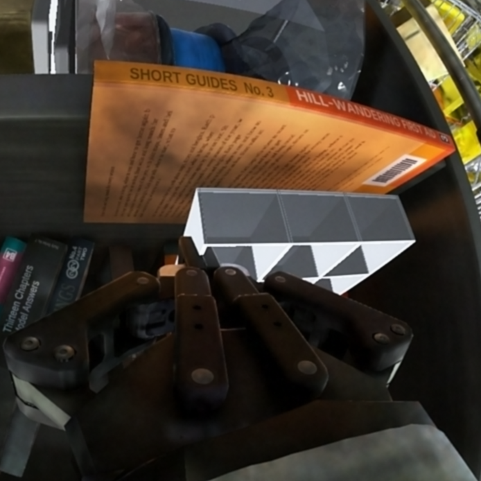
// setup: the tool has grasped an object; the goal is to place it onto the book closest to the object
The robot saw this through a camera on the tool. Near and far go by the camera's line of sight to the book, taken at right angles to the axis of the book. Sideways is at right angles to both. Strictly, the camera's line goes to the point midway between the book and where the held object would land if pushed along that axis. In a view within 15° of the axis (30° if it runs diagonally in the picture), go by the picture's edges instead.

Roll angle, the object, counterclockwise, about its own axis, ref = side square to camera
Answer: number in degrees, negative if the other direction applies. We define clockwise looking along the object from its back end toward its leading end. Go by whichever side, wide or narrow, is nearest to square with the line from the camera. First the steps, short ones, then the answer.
Across its leading end, its midline runs from (183, 234) to (358, 233)
Square to the camera, that would run from (188, 254) to (373, 211)
So it's rolled about 27° clockwise
=> -27

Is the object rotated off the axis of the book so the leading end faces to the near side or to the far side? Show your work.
If it were straight, the object would be seen about 76° from end-on
It's seen about 65° from end-on
Its back end leans 76 - 65 = 11° to the near side, so its leading end points to the far side
=> Far side

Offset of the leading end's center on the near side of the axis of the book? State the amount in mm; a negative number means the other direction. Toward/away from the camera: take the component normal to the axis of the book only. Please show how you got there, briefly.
Leading end at (280, 234), book at (271, 184)
Gap along the axis ≈ 27.8 mm
Pushed straight on, it lands at (272, 190)
Its miss has a component of 5.9 px to the far side
Scale that way ≈ 0.63 px/mm
Offset = 5.9 / 0.63 = 9.4 mm
=> -9.4

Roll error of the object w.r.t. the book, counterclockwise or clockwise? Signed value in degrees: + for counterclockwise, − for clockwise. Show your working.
Across its leading end, its midline runs from (183, 234) to (358, 233)
Matched to the book, that would run from (186, 227) to (351, 239)
So it's rolled about 9° counterclockwise
=> 9

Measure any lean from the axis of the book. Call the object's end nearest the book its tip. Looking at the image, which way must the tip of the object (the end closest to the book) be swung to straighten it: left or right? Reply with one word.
right

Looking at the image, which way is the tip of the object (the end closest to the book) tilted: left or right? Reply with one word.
left

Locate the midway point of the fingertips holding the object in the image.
(191, 254)

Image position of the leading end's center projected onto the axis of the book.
(280, 230)

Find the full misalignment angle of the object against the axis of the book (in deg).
11 degrees
